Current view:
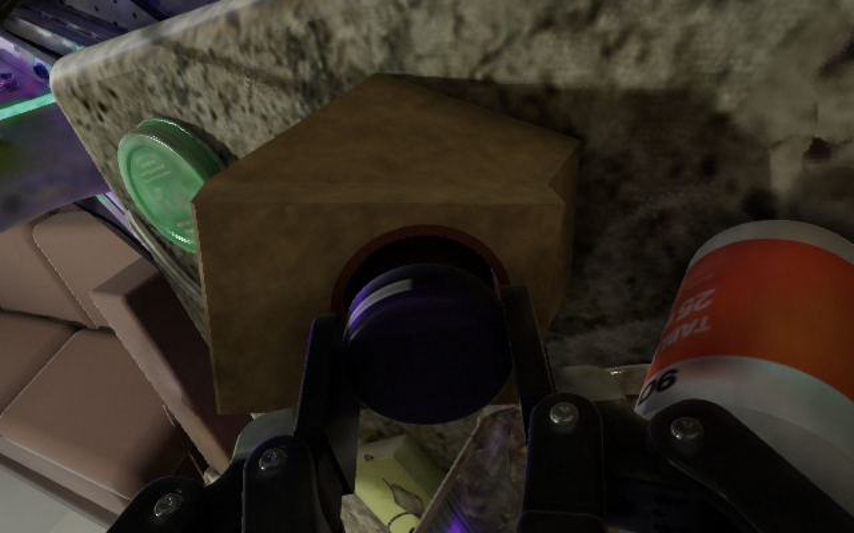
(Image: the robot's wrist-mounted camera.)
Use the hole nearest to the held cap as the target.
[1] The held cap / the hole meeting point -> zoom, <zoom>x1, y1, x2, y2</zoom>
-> <zoom>270, 160, 550, 440</zoom>
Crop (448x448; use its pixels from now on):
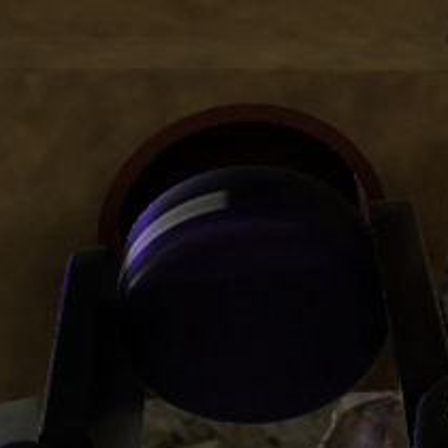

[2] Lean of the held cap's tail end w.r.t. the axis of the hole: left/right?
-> left

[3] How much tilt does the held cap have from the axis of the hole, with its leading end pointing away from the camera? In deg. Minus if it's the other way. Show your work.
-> Leading end at (250, 270)
10 mm back along its center line: (252, 313)
If it were straight, that would be at (257, 304)
The difference has a component of 7.8 px away from the camera
At about 5.68 px/mm, that's 7.8 / 5.68 = 1.4 mm
Its tail end leans asin(1.4 / 10) = 8° that way, so its leading end points towards the camera
Answer: -8

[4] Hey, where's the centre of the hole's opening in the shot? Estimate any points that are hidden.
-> (244, 239)

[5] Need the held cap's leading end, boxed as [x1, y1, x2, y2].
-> [122, 164, 377, 361]

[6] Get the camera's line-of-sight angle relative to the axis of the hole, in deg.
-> 30°

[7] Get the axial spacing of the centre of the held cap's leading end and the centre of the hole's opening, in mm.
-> 9.4 mm

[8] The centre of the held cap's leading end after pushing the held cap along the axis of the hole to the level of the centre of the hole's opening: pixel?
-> (244, 240)
